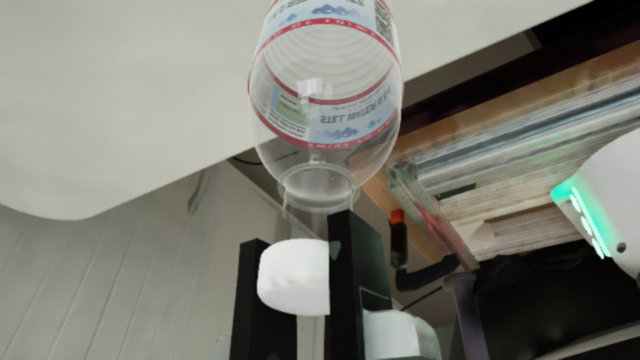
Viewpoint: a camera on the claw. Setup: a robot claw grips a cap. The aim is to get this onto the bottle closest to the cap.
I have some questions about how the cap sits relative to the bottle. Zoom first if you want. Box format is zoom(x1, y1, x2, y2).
zoom(250, 160, 440, 350)
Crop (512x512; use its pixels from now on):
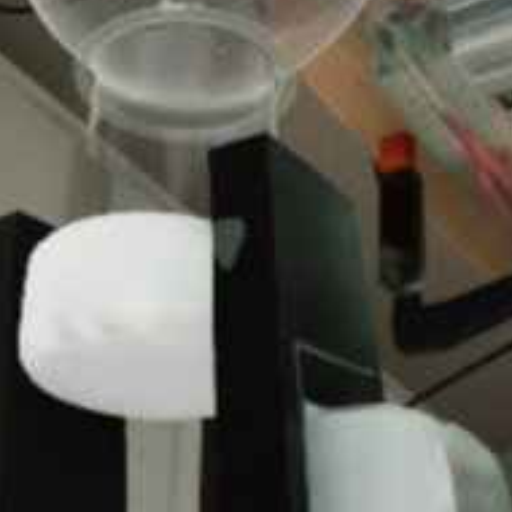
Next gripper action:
Shift the cap 0.20 cm to the right and 0.19 cm toward the viewer. Then push it straight on.
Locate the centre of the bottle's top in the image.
(182, 151)
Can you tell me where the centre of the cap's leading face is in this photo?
(158, 275)
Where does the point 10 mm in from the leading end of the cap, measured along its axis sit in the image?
(151, 363)
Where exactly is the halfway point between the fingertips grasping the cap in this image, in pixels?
(169, 209)
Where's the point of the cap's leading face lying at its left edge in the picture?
(30, 266)
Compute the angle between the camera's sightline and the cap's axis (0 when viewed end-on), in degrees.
64
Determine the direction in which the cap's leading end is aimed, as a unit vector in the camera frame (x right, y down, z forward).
[0.05, -0.77, 0.63]
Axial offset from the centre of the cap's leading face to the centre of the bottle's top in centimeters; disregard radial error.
1.51 cm
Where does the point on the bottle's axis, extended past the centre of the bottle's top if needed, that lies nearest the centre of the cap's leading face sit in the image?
(176, 268)
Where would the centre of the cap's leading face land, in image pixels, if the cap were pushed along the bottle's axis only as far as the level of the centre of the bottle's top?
(165, 158)
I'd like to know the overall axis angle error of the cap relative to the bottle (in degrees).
1
